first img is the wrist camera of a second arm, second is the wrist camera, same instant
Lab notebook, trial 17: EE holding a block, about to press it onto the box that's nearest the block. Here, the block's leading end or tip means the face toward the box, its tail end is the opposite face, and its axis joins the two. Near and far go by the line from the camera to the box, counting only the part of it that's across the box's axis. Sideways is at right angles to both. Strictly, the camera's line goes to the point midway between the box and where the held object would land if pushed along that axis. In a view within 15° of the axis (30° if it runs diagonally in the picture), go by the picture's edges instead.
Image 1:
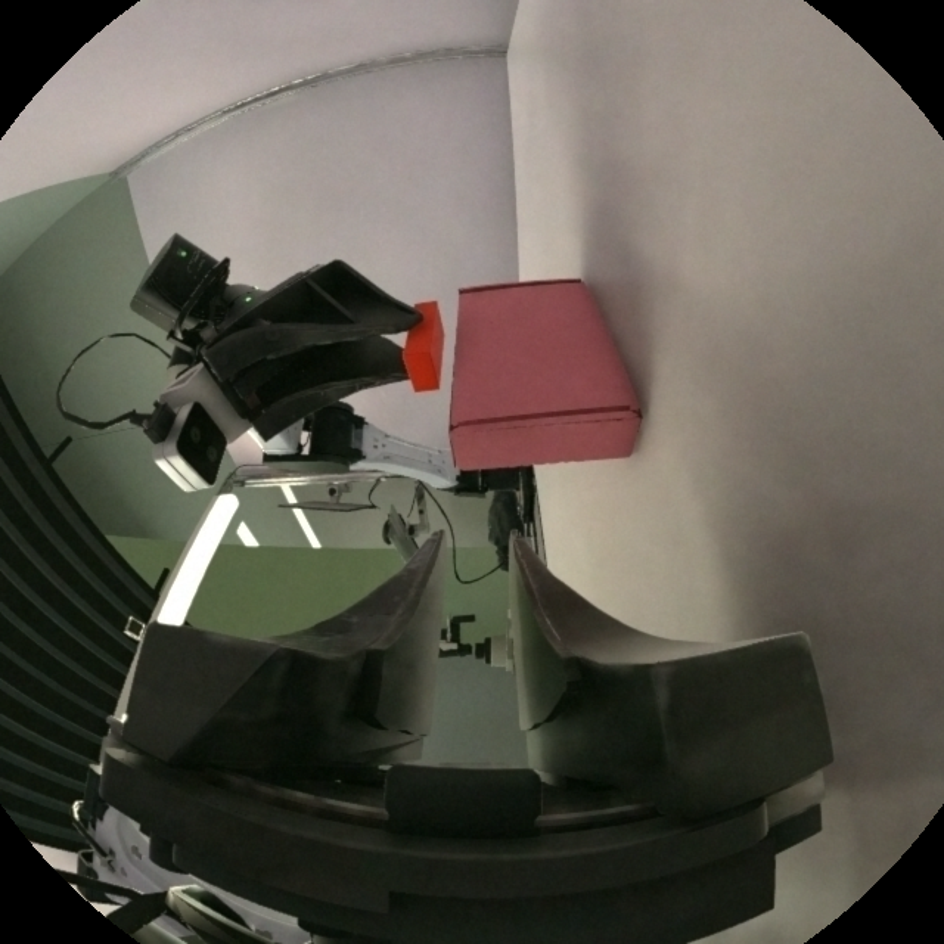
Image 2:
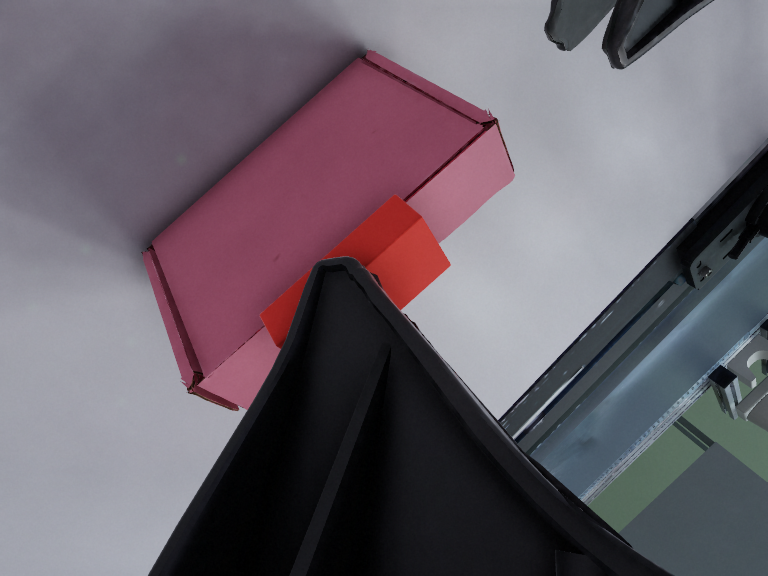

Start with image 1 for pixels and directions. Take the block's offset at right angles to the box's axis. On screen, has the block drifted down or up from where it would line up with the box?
Up

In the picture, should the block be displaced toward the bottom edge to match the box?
Yes

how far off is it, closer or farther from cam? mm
closer, 4.2 mm

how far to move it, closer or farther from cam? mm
farther, 4.2 mm

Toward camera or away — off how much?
4.2 mm toward the camera.

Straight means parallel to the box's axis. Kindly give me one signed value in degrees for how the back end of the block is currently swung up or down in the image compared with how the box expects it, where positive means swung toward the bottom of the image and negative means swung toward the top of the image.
+3°

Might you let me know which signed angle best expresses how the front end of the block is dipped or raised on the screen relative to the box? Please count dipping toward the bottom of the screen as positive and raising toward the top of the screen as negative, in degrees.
-3°

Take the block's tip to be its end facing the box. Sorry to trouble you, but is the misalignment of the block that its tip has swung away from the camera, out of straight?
No
